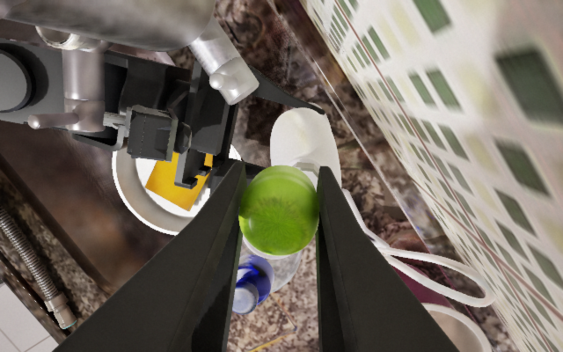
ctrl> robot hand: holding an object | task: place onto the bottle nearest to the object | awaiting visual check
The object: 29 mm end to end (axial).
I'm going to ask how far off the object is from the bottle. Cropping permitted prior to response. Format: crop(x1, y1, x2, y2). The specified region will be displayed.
crop(220, 130, 350, 260)
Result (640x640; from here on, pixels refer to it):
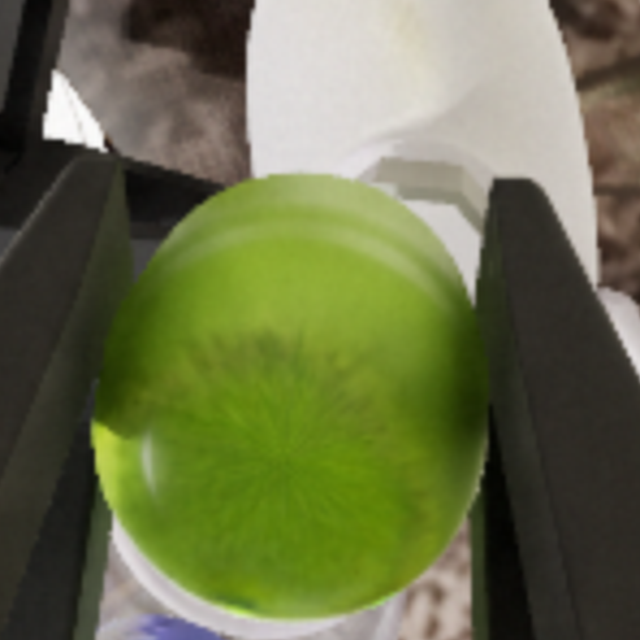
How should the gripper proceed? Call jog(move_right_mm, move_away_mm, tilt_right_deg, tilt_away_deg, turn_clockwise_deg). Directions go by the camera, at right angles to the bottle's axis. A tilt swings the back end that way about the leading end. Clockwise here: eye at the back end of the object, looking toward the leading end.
jog(7.3, 2.4, -3, 4, 0)
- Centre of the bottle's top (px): [407, 288]
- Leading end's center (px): [303, 341]
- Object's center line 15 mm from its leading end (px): [294, 397]
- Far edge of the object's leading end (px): [261, 501]
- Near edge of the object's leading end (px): [347, 175]
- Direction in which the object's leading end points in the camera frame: [0.04, -0.18, 0.98]
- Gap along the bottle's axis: 30.4 mm
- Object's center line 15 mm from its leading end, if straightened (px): [278, 409]
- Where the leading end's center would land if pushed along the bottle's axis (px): [339, 244]
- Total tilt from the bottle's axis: 5.3°
